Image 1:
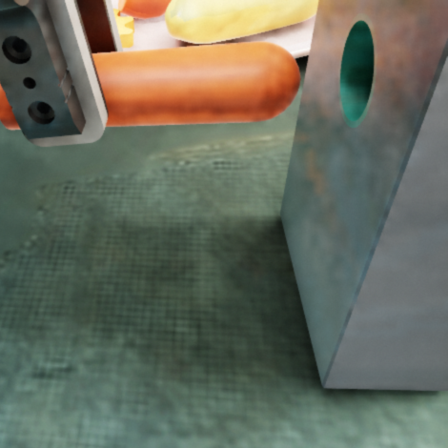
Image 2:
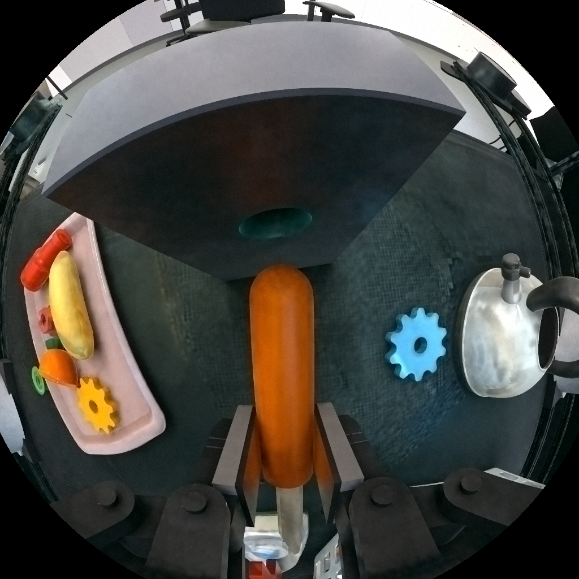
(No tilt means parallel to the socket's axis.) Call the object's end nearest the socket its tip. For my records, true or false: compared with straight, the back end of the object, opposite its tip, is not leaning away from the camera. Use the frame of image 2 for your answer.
False
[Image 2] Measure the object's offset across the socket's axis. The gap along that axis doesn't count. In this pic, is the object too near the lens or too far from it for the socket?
Too far
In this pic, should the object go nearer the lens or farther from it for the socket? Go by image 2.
Nearer
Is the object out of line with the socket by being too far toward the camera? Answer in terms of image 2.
No
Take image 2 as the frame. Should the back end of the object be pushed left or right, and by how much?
Right, 8°
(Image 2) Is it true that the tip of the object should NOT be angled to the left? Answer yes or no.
no
